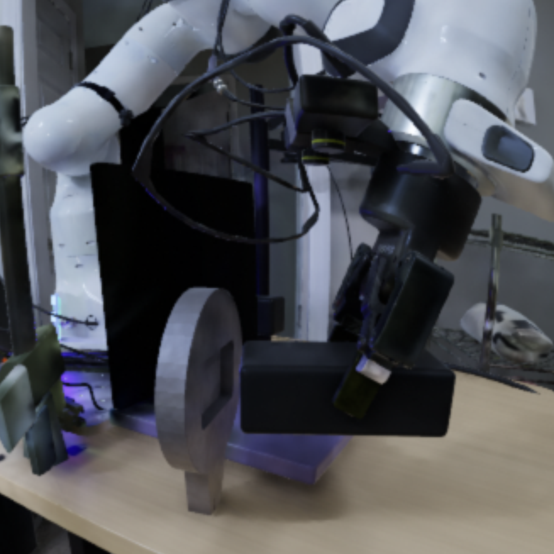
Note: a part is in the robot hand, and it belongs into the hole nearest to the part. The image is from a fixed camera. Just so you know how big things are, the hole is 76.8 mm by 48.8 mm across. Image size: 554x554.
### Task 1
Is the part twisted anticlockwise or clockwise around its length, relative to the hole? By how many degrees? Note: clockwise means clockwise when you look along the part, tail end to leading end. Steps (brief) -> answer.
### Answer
Across its leading end, its midline runs from (241, 353) to (242, 412)
Matched to the hole, that would run from (241, 353) to (242, 412)
So it's rolled about 0°
=> 0 degrees
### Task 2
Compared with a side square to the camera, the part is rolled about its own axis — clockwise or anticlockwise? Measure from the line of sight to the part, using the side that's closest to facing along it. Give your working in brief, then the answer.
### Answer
Across its leading end, its midline runs from (241, 353) to (242, 412)
Square to the camera, that would run from (241, 352) to (241, 414)
So it's rolled about 19° anticlockwise
=> Anticlockwise
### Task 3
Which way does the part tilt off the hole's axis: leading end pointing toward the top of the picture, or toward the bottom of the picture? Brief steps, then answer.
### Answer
Leading end at (241, 383)
50 mm back along its center line: (311, 384)
If it were straight, that would be at (311, 392)
The difference has a component of 8.0 px toward the top of the picture
At about 1.44 px/mm, that's 8.0 / 1.44 = 5.6 mm
Its tail end leans asin(5.6 / 50) = 6° that way, so its leading end points toward the bottom of the picture
=> Down
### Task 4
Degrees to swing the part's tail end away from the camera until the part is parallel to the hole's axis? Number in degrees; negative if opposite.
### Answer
-11
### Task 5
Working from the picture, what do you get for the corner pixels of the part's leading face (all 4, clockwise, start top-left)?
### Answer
(242, 341), (243, 395), (239, 433), (238, 368)
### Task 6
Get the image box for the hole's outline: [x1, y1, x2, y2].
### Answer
[201, 338, 233, 432]
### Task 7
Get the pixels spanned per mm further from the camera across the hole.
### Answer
0.4
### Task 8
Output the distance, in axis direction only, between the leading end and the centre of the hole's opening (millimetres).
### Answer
18.8
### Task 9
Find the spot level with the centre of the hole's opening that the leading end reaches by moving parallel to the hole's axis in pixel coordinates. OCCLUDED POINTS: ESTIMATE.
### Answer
(216, 381)
